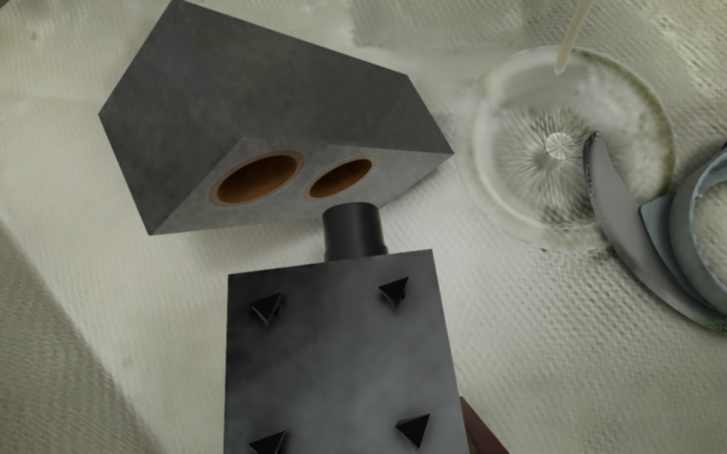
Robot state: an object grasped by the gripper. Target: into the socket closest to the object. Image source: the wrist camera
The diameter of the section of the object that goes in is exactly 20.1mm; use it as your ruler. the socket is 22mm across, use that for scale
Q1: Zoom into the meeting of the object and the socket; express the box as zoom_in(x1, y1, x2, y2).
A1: zoom_in(250, 120, 430, 300)
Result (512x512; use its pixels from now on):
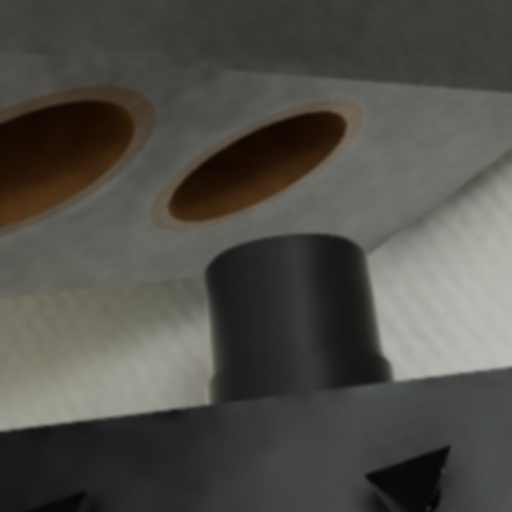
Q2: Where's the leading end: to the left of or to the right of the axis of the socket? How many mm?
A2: 2.0 mm left
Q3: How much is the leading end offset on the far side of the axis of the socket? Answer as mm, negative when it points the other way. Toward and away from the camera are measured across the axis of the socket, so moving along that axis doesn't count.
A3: -4.5
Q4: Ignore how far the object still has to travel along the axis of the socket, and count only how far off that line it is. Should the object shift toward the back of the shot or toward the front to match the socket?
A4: Toward the back
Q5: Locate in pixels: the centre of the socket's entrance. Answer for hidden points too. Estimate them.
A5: (258, 168)
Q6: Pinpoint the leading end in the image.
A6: (285, 257)
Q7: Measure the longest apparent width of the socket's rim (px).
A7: 199
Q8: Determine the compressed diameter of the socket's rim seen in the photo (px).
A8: 65
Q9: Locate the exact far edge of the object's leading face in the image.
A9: (295, 278)
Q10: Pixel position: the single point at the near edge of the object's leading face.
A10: (273, 234)
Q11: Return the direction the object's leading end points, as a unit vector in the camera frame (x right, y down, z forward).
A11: [-0.12, -0.96, 0.25]
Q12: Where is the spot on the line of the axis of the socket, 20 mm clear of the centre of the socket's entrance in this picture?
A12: (341, 324)
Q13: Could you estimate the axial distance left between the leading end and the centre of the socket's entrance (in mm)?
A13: 11.7
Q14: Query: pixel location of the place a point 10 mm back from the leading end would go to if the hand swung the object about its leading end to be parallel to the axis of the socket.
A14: (328, 339)
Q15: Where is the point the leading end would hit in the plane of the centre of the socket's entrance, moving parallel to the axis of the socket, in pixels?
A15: (235, 164)
